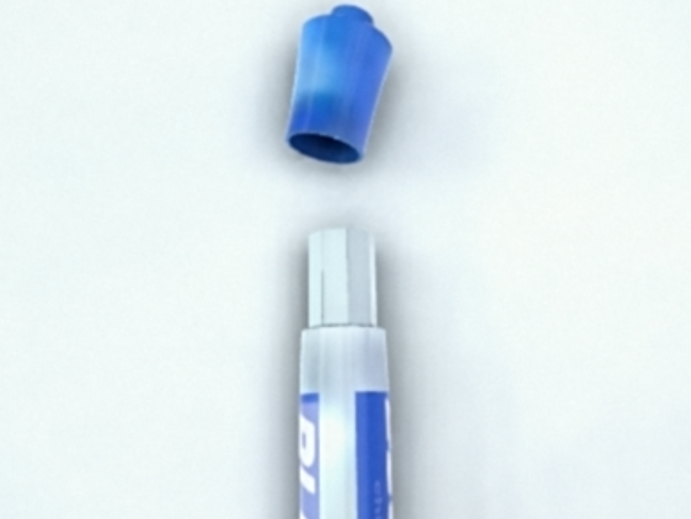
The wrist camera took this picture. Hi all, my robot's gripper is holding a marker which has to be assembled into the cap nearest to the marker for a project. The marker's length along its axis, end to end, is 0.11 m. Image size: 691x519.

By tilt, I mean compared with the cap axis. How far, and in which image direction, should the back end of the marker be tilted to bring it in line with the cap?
12° to the left

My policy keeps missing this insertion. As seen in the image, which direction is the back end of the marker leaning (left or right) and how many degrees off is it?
Right, 12 degrees

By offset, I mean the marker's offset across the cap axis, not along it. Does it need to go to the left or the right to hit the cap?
left

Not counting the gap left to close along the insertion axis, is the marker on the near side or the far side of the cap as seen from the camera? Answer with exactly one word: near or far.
far

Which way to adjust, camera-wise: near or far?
Near.

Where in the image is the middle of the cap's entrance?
x=324, y=148

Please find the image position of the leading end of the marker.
x=342, y=236

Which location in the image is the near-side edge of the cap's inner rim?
x=326, y=135

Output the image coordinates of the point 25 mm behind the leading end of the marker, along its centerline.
x=343, y=363

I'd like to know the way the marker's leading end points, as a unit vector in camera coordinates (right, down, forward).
[-0.03, -0.99, 0.16]

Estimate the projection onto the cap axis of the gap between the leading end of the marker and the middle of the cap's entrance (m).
0.0163

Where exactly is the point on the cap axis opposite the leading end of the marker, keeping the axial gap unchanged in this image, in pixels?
x=307, y=226

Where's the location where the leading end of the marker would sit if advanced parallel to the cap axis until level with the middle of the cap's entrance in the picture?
x=358, y=159
